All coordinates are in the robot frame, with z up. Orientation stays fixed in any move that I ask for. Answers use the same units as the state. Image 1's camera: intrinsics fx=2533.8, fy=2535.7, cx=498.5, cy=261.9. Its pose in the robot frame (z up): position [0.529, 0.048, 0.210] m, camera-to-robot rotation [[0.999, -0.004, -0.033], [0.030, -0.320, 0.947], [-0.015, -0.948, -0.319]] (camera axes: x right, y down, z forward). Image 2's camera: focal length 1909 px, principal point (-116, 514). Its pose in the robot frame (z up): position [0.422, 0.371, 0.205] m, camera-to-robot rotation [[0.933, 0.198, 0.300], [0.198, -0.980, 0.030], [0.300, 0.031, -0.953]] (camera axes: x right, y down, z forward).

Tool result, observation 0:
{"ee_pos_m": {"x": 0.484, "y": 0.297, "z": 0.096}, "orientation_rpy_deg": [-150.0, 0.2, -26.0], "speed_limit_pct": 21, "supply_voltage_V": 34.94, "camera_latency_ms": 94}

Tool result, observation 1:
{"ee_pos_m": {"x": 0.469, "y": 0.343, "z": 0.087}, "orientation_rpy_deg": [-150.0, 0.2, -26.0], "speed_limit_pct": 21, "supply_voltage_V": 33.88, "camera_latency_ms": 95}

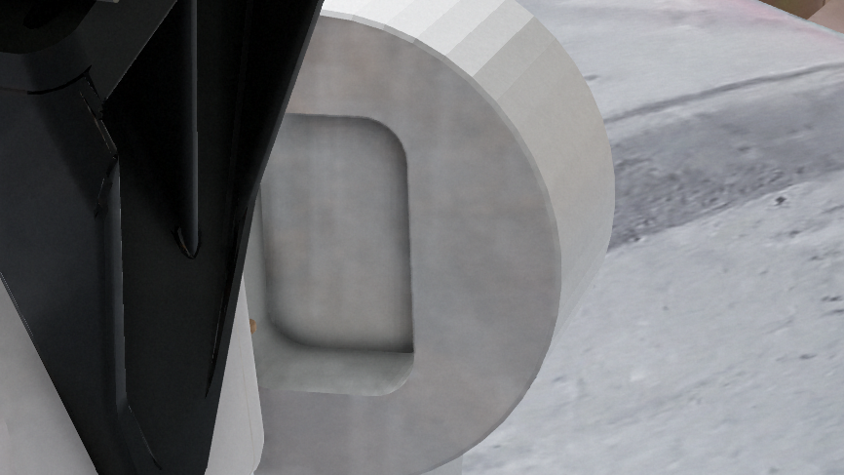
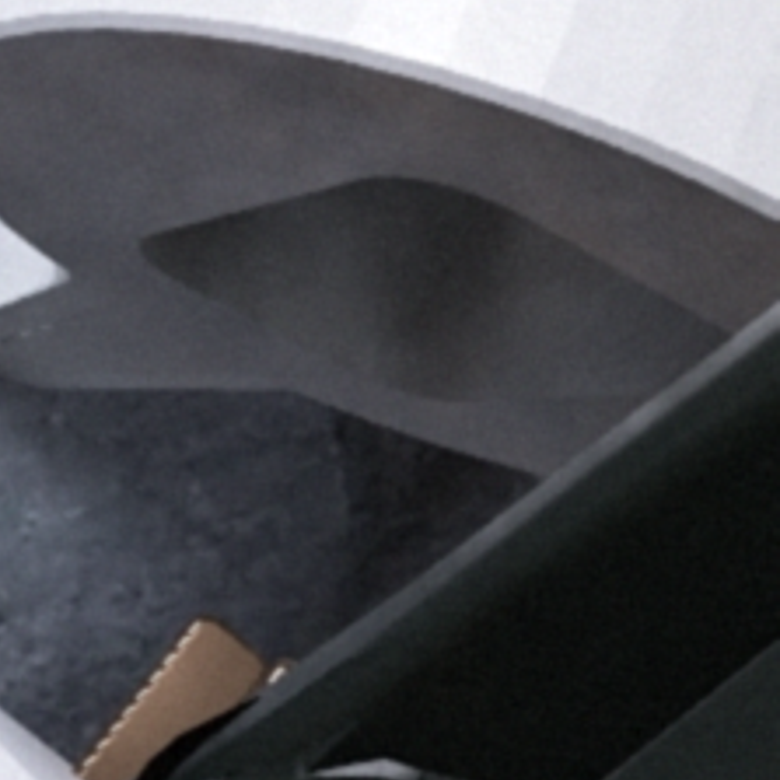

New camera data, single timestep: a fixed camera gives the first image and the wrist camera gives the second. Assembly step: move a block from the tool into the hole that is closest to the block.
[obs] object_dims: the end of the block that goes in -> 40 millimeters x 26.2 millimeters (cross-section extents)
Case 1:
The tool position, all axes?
{"x": 0.469, "y": 0.343, "z": 0.087}
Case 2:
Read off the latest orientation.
[-150.0, 0.2, -26.0]
